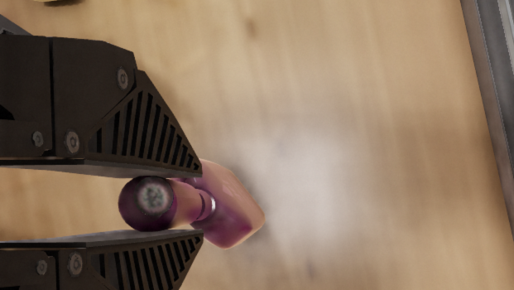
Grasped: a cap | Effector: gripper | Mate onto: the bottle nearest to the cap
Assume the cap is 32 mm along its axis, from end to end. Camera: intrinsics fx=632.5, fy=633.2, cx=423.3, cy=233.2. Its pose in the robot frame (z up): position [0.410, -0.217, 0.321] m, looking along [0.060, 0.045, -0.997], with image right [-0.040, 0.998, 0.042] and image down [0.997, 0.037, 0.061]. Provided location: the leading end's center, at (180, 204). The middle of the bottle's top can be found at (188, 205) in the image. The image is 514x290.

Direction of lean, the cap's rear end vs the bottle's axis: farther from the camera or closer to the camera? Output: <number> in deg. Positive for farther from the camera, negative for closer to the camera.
-1
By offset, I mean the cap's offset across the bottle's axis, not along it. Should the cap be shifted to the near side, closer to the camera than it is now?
Yes
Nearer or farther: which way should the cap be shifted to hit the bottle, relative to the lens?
Nearer
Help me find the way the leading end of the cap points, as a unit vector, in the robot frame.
[0.02, -0.01, -1.00]
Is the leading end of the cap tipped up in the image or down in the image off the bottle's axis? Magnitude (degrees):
down, 1°
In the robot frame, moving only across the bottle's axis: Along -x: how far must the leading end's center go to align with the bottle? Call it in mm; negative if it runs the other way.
0
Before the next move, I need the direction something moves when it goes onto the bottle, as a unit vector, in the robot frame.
[0.00, 0.00, -1.00]
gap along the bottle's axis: 3 mm
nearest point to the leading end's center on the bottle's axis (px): (185, 205)
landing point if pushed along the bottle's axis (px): (183, 204)
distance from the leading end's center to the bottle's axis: 2 mm
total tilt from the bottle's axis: 1°
